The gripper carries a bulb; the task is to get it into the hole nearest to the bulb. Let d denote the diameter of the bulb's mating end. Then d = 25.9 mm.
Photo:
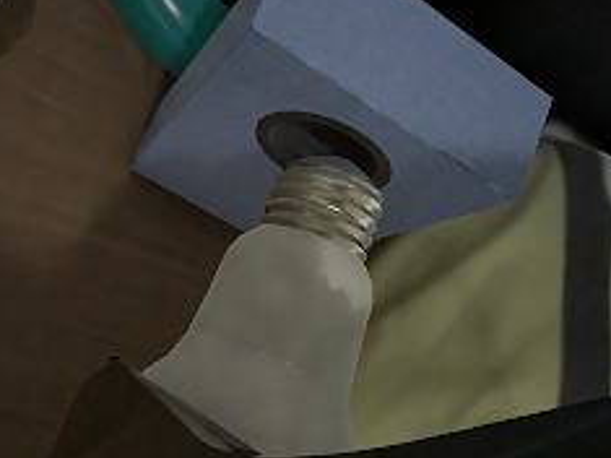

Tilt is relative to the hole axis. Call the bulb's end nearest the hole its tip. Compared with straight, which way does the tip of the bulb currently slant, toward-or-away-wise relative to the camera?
Toward the camera
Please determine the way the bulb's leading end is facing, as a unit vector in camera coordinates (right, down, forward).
[0.36, -0.92, 0.14]
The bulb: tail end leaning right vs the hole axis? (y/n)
Yes
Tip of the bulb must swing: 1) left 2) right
2
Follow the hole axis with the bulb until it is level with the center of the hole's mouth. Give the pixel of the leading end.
(354, 129)
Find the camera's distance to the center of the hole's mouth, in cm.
17.6 cm
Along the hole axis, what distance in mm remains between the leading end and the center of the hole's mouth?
10 mm
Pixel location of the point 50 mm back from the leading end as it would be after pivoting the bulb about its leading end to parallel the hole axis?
(260, 359)
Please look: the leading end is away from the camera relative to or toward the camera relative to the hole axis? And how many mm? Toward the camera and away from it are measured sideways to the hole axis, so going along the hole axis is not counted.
Toward, 18 mm
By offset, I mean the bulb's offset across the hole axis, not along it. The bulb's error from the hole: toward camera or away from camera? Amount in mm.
Toward camera, 18 mm.
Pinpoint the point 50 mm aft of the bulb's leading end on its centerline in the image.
(266, 364)
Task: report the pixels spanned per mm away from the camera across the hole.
1.8
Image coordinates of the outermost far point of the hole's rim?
(312, 178)
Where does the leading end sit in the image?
(340, 163)
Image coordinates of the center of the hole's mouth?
(321, 155)
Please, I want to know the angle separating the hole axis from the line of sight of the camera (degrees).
63°
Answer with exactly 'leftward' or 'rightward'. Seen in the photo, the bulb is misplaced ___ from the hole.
rightward
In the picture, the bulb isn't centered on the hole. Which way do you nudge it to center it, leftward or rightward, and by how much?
Leftward, 5 mm
